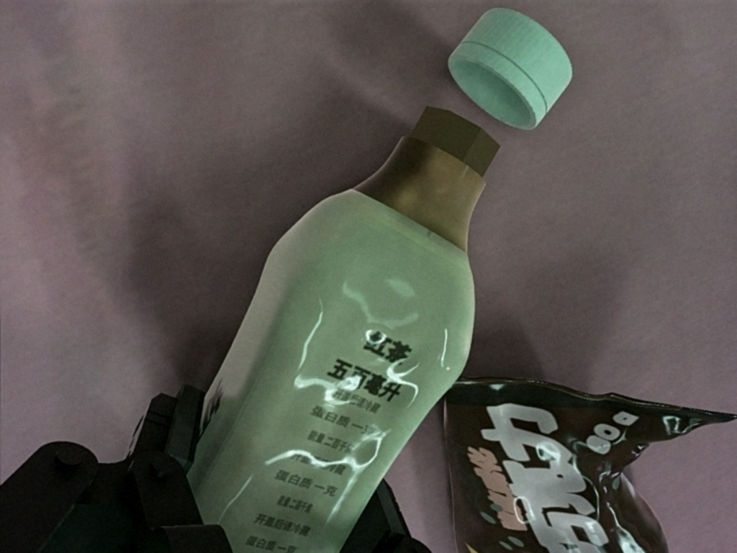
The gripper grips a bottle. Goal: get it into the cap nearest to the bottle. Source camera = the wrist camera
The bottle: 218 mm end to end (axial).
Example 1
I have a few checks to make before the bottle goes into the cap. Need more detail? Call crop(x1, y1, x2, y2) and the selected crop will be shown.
crop(240, 20, 640, 420)
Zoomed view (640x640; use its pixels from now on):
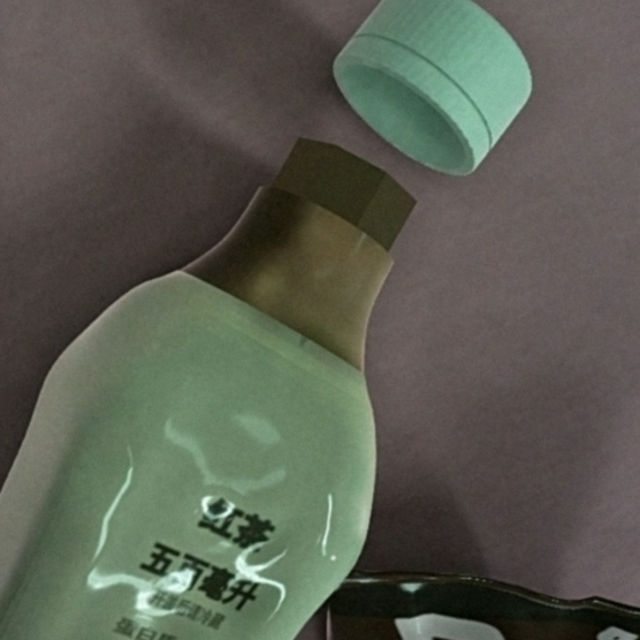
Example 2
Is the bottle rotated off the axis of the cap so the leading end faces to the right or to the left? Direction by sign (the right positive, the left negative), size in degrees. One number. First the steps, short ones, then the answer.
Leading end at [355, 175]
50 mm back along its center line: [220, 413]
If it were straight, that would be at [187, 390]
The difference has a component of 39.8 px to the right
At about 5.32 px/mm, that's 39.8 / 5.32 = 7.5 mm
Its back end leans asin(7.5 / 50) = 9° that way, so its leading end points to the left
Answer: -9
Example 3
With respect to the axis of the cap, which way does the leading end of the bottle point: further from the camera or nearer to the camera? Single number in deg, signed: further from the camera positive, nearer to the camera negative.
0
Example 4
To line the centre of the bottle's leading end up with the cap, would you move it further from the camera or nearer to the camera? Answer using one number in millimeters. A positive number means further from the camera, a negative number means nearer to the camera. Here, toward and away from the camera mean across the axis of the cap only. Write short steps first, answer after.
Leading end at [355, 175], cap at [402, 118]
Gap along the axis ≈ 11.5 mm
Pushed straight in, it lands at [395, 124]
Its miss has a component of 8.8 px further from the camera
Scale that way ≈ 1.91 px/mm
Offset = 8.8 / 1.91 = 4.6 mm
Answer: -4.6
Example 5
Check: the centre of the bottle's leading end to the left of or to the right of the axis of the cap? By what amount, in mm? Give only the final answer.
0.2 mm left
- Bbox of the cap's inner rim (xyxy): [341, 63, 466, 168]
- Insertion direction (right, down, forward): [0.62, -0.78, -0.08]
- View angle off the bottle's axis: 76°
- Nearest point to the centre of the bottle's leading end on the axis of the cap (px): [360, 171]
